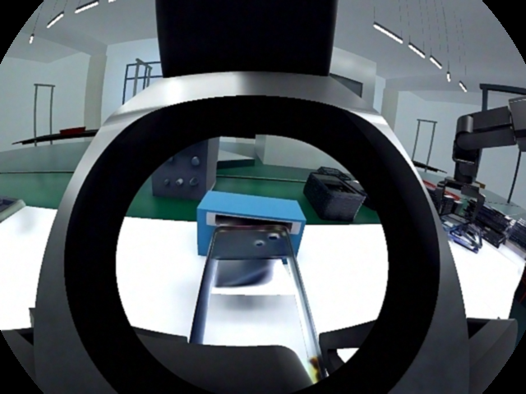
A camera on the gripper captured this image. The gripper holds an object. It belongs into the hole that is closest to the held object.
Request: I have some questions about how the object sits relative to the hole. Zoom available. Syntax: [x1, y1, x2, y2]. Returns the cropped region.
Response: [120, 140, 320, 340]
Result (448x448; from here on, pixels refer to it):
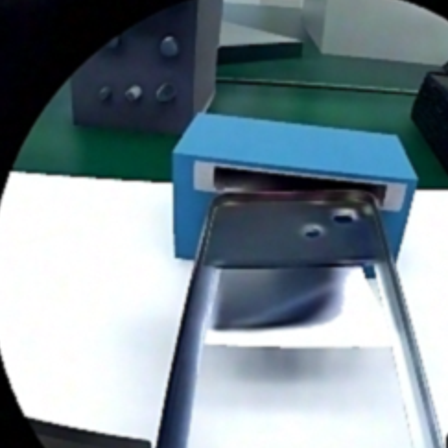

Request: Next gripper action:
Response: Swing the object's back end 4° nearer to the camera, pivoting on its leading end. Roll it 7° clockwise, as seen from its back end. Shift the object 0.003 m to the right and 0.004 m nearer to the camera. Then push it straight in.

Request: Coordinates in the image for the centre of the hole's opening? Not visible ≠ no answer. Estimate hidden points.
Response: (299, 187)

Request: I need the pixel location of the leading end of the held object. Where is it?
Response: (293, 197)

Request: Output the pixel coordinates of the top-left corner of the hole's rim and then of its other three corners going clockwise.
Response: (213, 165), (387, 184), (382, 207), (213, 189)

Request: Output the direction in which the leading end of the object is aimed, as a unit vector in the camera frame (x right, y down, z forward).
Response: [-0.06, -0.42, 0.90]

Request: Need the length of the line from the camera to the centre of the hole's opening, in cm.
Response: 21.6 cm

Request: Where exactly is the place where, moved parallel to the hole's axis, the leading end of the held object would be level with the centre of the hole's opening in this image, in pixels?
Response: (293, 194)

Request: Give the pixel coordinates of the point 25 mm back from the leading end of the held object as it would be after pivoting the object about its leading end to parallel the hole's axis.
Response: (291, 225)
